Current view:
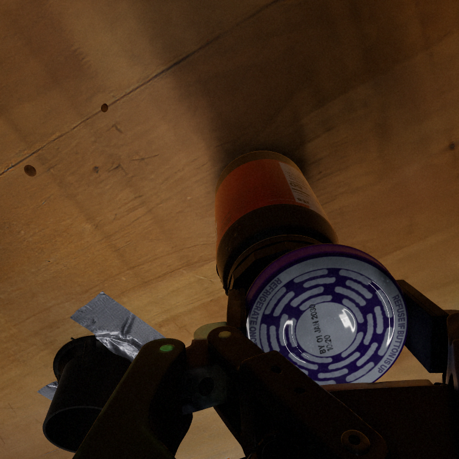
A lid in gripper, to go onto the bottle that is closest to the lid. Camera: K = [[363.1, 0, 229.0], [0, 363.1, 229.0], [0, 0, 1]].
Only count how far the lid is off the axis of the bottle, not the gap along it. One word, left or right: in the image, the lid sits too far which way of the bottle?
right
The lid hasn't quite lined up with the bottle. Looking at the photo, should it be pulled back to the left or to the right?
It should be pulled back to the left.
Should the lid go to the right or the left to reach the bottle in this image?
The left
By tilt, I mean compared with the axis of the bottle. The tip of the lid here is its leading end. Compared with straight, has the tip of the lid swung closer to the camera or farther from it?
farther
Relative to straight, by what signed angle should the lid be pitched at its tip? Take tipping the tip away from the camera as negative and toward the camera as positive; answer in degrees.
+14°
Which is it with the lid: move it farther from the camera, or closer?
Move it farther from the camera, 9.7 mm.
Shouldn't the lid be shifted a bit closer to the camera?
No
